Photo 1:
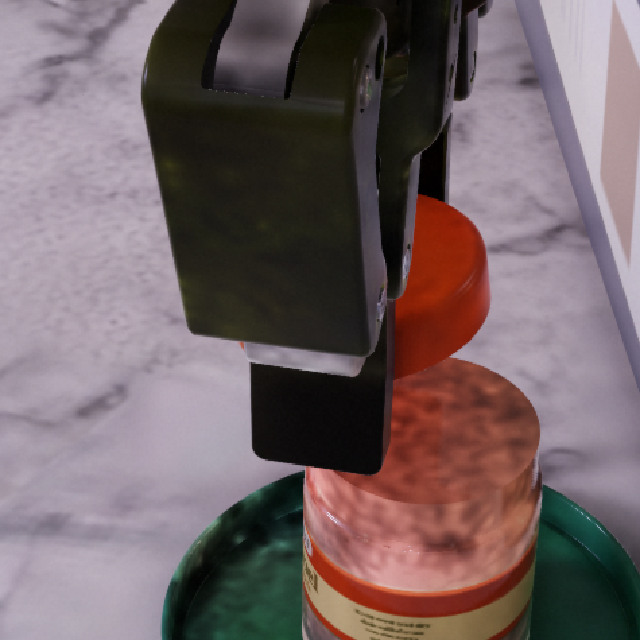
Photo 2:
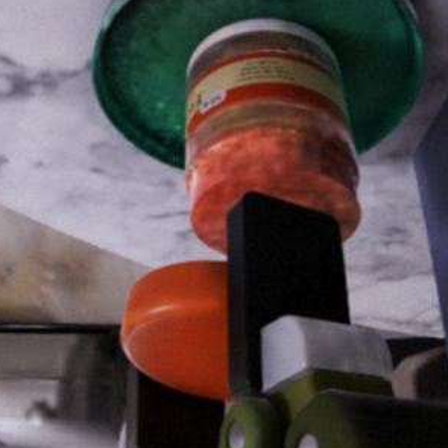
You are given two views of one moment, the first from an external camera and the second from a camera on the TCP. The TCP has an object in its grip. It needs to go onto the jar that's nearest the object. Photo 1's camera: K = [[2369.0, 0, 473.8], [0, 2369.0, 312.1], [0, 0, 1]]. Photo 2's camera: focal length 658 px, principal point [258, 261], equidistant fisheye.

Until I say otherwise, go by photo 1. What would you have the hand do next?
Swing the object's rear end 9° to the right, pivoting on its leading end. Shift the object 11.3 mm to the right and 0.6 mm away from the viewer. Then slide it straight on.
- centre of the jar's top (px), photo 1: [426, 426]
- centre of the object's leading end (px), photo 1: [362, 309]
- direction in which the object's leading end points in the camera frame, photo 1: [0.11, 0.81, 0.58]
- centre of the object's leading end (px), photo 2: [230, 318]
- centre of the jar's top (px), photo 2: [276, 221]
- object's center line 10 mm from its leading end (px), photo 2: [224, 362]
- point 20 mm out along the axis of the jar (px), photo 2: [280, 299]
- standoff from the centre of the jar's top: 25.8 mm
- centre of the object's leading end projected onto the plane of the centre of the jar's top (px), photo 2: [229, 214]
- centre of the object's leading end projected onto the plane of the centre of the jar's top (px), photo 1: [361, 426]
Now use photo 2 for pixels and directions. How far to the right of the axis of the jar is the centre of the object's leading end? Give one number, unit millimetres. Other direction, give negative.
-10.8
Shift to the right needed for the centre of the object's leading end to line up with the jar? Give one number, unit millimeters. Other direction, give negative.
10.8
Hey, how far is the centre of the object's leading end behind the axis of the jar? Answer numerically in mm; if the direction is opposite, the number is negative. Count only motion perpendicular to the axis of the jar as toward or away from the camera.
-3.4
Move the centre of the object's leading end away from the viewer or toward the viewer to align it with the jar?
away
